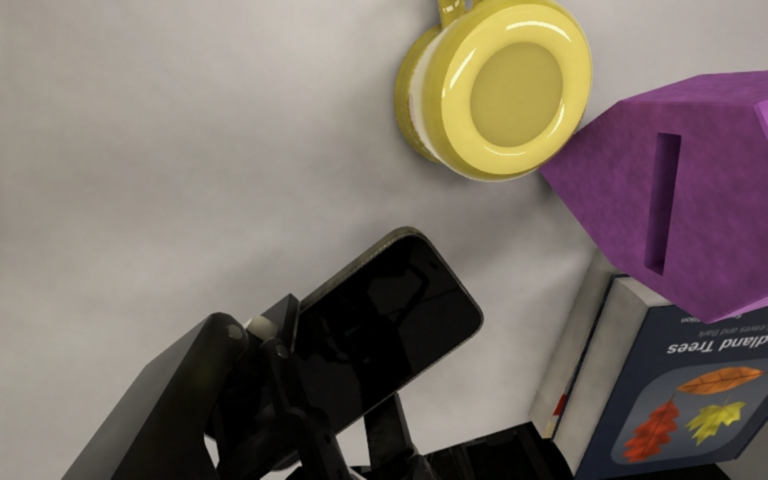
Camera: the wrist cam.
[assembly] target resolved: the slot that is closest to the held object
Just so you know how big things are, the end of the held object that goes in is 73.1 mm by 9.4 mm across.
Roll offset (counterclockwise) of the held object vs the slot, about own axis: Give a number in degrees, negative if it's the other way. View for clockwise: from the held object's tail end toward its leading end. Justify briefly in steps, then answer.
Across its leading end, its midline runs from [420, 228] to [482, 311]
Matched to the slot, that would run from [421, 229] to [481, 310]
So it's rolled about 2° counterclockwise
Final answer: 2
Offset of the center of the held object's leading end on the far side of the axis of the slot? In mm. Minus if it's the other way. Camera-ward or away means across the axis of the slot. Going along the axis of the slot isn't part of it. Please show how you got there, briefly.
Leading end at [453, 273], slot at [660, 209]
Gap along the axis ≈ 107.8 mm
Pushed straight in, it lands at [667, 206]
Its miss has a component of 8.6 px towards the camera
Scale that way ≈ 1.76 px/mm
Offset = 8.6 / 1.76 = 4.9 mm
Final answer: -4.9
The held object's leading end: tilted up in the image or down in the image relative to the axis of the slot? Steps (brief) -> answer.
Leading end at [453, 273]
50 mm back along its center line: [373, 332]
If it were straight, that would be at [357, 303]
The difference has a component of 33.7 px down in the image
At about 2.05 px/mm, that's 33.7 / 2.05 = 16.4 mm
Its tail end leans asin(16.4 / 50) = 19° that way, so its leading end points up in the image
Final answer: Up
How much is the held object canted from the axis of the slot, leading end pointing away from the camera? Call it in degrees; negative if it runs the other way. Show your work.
If it were straight, the held object would be seen about 81° from end-on
It's seen about 88° from end-on
Its tail end leans 88 - 81 = 7° away from the camera, so its leading end points towards the camera
Final answer: -7
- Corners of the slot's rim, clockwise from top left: [657, 132], [681, 135], [662, 276], [643, 265]
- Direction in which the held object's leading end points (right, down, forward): [0.79, -0.61, -0.08]
